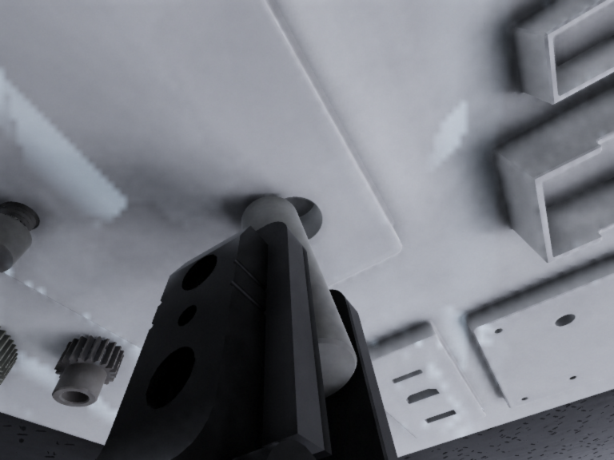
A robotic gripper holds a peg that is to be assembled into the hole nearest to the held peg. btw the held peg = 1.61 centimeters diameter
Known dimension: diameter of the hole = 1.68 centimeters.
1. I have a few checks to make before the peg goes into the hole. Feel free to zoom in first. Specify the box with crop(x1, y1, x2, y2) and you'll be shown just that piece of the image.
crop(190, 120, 360, 290)
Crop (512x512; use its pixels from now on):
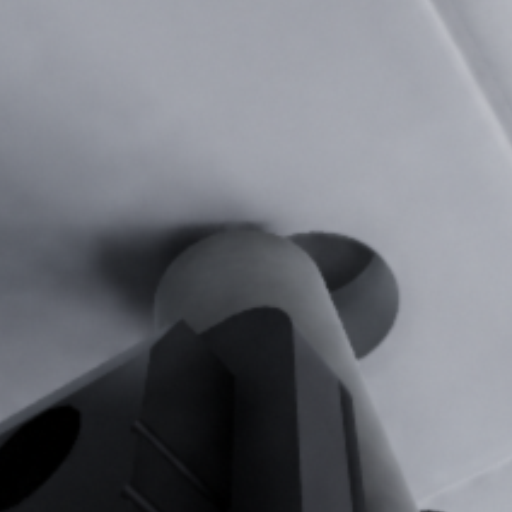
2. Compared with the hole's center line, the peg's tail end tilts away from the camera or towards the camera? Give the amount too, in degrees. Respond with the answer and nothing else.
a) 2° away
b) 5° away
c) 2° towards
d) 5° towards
d
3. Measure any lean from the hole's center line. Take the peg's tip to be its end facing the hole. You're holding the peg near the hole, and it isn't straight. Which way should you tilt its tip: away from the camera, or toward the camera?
toward
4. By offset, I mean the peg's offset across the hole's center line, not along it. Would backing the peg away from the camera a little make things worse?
No
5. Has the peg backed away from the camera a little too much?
No
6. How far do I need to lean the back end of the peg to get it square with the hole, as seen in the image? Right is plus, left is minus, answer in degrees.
-7°
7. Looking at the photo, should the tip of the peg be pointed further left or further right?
It should be pointed further right.
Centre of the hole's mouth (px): (312, 306)
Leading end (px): (240, 304)
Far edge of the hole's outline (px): (315, 372)
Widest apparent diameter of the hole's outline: 173 px
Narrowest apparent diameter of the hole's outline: 137 px
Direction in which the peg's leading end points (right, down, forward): [-0.22, -0.52, 0.83]
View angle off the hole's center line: 36°
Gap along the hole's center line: 2 mm
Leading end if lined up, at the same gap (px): (314, 319)
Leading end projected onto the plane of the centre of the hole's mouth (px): (240, 292)
